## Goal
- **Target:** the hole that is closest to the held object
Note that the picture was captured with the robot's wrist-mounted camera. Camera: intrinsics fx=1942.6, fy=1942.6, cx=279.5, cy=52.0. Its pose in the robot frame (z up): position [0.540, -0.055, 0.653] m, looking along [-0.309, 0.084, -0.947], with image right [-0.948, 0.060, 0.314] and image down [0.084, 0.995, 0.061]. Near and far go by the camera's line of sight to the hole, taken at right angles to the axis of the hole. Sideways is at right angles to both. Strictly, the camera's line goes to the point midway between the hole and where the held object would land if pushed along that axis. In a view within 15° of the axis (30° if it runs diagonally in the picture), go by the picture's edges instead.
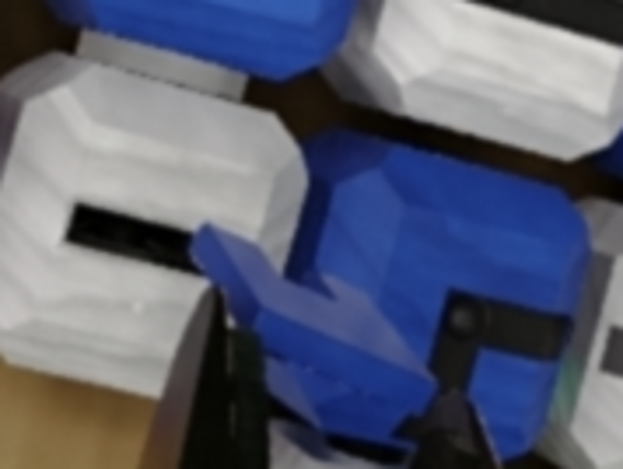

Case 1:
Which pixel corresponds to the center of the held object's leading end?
(269, 259)

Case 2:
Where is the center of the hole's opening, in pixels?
(156, 244)

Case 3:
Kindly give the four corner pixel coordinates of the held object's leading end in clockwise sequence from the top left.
(198, 214), (348, 282), (337, 303), (186, 236)

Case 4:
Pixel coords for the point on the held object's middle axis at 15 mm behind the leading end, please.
(317, 327)

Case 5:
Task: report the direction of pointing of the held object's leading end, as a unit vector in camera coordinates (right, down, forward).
[-0.26, -0.25, 0.93]

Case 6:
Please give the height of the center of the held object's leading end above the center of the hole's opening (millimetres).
16

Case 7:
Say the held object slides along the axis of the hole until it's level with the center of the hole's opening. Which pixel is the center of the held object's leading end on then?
(214, 231)

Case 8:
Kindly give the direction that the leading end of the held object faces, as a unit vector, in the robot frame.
[-0.07, -0.18, -0.98]

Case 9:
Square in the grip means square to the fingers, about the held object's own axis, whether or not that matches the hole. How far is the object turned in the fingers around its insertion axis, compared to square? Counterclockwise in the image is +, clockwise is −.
-8°

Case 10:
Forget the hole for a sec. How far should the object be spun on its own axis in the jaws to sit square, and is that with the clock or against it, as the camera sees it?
8 degrees against the clock

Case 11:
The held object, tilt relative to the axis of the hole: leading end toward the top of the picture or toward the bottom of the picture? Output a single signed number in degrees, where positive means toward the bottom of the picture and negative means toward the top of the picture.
-11

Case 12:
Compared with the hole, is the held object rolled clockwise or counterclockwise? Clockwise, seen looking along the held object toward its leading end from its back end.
Clockwise

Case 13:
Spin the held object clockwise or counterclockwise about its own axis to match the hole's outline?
Counterclockwise

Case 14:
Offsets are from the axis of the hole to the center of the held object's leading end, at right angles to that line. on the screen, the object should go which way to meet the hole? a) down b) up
a

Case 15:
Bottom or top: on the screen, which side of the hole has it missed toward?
top

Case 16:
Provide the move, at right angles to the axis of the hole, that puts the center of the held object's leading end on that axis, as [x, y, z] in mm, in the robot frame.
[5.6, 0.6, 0.0]

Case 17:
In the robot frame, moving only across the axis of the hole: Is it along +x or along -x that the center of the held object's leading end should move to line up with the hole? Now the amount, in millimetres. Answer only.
6 mm +x

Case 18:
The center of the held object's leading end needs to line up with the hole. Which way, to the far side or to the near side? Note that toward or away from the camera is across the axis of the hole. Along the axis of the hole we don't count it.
Near side

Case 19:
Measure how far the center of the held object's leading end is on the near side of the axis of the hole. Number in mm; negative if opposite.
-4
